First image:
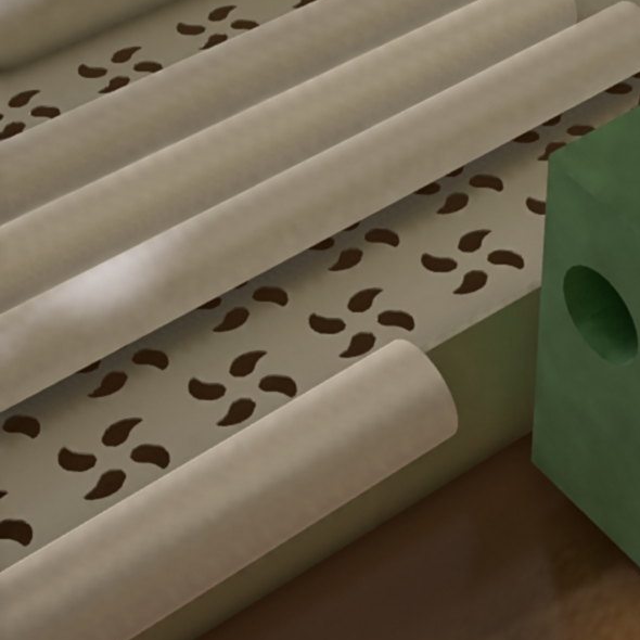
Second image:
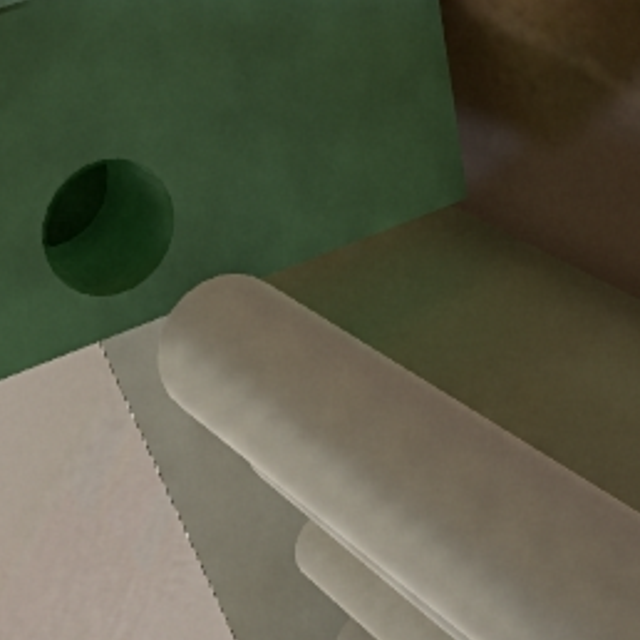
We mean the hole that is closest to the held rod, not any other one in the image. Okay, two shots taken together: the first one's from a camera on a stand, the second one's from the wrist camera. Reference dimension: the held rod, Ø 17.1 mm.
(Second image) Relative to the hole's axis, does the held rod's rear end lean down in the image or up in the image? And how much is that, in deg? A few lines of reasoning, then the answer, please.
Leading end at [225, 345]
50 mm back along its center line: [468, 517]
If it were straight, that would be at [464, 521]
The difference has a component of 3.5 px up in the image
At about 9.85 px/mm, that's 3.5 / 9.85 = 0.4 mm
Its rear end leans asin(0.4 / 50) = 0° that way
Answer: 0°
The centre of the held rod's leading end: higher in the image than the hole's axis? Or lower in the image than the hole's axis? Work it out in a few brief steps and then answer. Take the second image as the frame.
Leading end at [225, 345], hole at [109, 228]
Gap along the axis ≈ 31.6 mm
Pushed straight in, it lands at [117, 266]
Its miss has a component of 39.4 px down in the image
Scale that way ≈ 7.45 px/mm
Offset = 39.4 / 7.45 = 5.3 mm
Answer: Lower
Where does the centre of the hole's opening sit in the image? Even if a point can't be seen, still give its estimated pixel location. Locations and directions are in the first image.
[600, 315]
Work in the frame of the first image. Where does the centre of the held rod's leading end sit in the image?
[423, 388]
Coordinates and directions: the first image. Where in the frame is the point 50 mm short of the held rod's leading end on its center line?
[142, 559]
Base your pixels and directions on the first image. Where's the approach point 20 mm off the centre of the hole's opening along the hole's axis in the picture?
[503, 374]
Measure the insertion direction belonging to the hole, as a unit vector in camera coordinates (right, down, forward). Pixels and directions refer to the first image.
[0.76, -0.44, 0.47]
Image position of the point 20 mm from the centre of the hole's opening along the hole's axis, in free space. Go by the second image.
[174, 273]
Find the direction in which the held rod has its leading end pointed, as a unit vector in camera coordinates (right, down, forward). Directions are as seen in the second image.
[-0.46, -0.29, 0.84]
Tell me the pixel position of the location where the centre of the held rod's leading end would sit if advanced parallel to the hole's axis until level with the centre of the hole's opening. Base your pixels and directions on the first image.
[578, 296]
